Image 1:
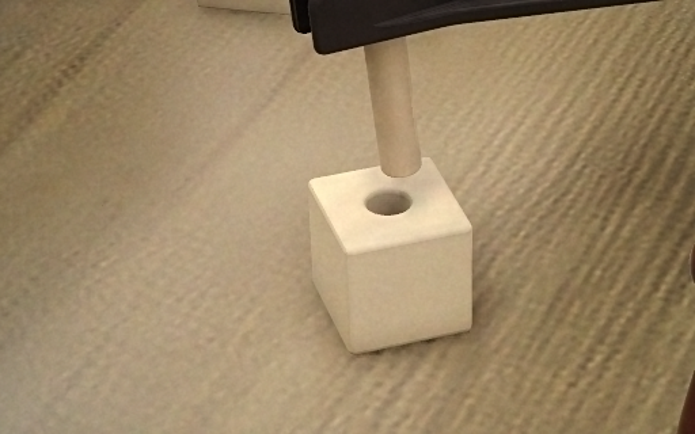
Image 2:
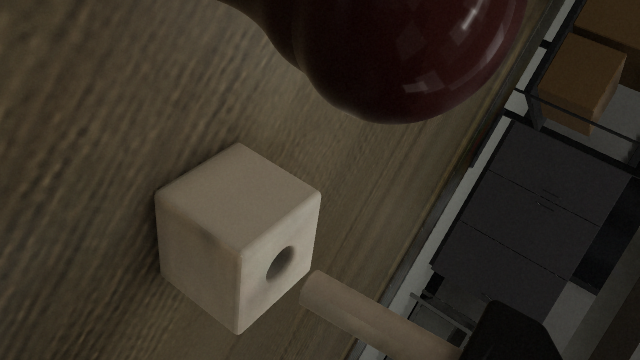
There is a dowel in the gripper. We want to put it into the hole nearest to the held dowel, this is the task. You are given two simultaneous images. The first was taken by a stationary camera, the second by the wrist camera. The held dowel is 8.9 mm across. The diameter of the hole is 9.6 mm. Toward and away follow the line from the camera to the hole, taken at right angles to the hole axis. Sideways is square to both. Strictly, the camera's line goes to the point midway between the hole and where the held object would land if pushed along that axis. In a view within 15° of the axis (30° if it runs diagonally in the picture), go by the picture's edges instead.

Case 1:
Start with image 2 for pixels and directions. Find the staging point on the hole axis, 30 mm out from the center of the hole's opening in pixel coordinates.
(384, 337)
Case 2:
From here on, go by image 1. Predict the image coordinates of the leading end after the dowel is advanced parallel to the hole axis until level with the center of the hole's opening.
(402, 204)
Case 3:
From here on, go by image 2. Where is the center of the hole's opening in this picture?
(281, 265)
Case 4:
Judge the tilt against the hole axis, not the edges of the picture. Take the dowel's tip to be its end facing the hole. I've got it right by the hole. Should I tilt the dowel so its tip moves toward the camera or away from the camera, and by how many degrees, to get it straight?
Tip away from the camera, 3°
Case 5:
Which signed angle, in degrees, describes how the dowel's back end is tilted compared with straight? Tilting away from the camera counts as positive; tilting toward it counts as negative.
+3°
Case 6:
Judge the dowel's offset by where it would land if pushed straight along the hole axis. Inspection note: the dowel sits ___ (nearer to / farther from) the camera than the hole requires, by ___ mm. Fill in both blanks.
Nearer to, 3.4 mm
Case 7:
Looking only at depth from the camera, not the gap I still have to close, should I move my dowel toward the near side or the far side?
Toward the far side.
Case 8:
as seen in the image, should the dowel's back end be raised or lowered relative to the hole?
it should be lowered.
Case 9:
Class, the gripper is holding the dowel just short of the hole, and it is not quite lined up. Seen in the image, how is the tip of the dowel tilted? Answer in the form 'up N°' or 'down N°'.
down 5°
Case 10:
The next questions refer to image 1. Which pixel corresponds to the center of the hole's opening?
(388, 200)
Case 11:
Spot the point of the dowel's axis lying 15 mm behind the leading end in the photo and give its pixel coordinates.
(393, 108)
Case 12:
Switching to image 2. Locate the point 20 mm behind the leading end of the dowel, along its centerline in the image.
(384, 330)
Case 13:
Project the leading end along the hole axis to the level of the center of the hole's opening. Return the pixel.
(276, 263)
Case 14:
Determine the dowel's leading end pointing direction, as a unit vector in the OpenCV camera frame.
[-0.84, -0.42, 0.34]
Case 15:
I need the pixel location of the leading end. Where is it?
(308, 286)
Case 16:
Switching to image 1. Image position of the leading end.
(401, 166)
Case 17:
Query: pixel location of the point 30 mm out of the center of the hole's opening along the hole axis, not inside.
(385, 80)
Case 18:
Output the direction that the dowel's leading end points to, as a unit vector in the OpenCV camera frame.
[0.12, 0.80, 0.59]
